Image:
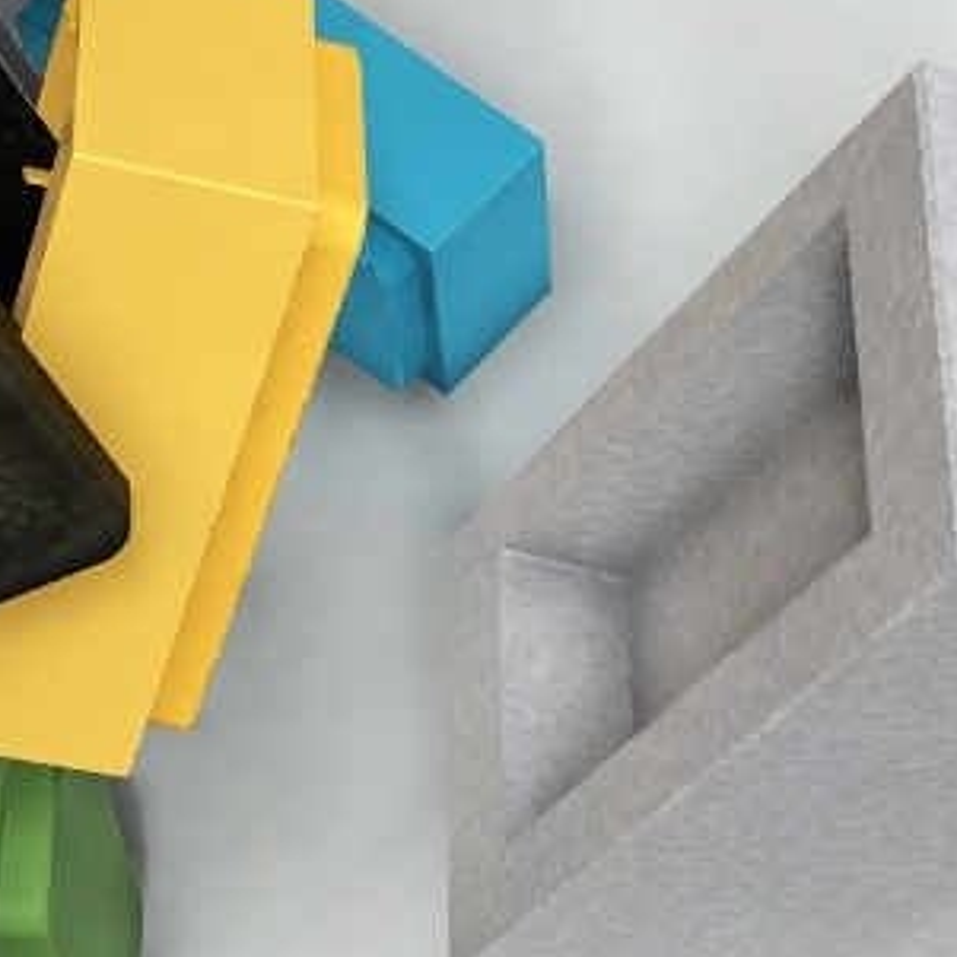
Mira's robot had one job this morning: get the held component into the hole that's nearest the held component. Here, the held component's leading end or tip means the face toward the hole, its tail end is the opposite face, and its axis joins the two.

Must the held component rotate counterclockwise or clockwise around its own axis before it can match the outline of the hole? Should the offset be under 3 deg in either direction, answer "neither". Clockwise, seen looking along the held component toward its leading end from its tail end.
Clockwise
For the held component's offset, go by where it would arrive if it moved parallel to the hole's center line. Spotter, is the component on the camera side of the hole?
No
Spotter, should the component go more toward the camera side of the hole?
Yes
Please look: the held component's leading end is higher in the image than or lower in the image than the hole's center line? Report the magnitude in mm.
Higher, 3.6 mm
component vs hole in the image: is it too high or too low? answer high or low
high
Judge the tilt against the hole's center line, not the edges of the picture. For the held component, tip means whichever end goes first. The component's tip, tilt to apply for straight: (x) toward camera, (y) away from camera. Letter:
y
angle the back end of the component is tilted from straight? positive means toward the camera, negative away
-10°
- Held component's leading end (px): (272, 399)
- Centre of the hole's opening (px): (666, 541)
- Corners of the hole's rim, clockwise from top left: (498, 548), (845, 204), (871, 533), (504, 847)
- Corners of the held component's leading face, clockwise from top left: (360, 32), (370, 225), (187, 747), (190, 544)
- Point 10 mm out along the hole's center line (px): (567, 517)
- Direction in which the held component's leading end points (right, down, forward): [0.95, 0.18, 0.27]
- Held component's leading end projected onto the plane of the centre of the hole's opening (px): (667, 500)
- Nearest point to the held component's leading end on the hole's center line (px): (268, 442)
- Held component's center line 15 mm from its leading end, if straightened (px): (106, 357)
